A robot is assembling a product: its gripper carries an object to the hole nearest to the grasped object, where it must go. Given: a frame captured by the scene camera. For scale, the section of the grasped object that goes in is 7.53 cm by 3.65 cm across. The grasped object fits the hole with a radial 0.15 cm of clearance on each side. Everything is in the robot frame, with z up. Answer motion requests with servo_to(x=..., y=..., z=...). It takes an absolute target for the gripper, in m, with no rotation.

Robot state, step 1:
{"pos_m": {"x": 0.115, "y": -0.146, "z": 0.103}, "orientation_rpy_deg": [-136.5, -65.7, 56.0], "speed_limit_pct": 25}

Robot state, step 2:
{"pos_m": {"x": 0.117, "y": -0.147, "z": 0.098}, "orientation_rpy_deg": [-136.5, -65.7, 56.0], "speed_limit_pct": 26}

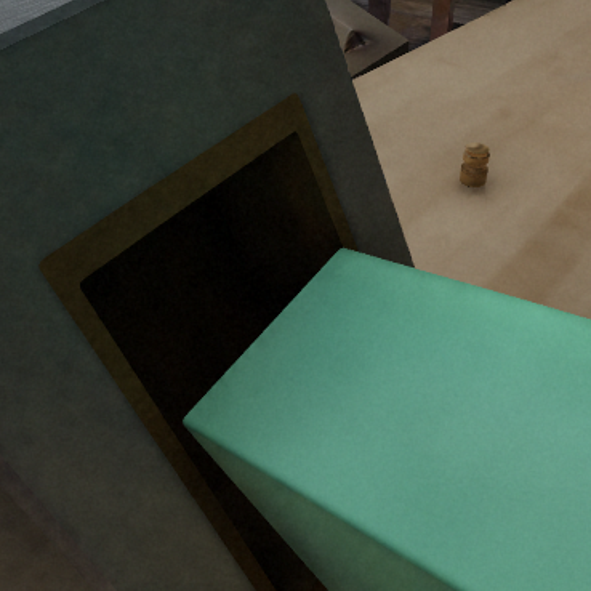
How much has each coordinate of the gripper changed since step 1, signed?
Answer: {"x": 0.002, "y": -0.001, "z": -0.005}
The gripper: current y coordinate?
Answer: -0.147 m
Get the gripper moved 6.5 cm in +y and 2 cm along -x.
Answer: servo_to(x=0.097, y=-0.082, z=0.098)
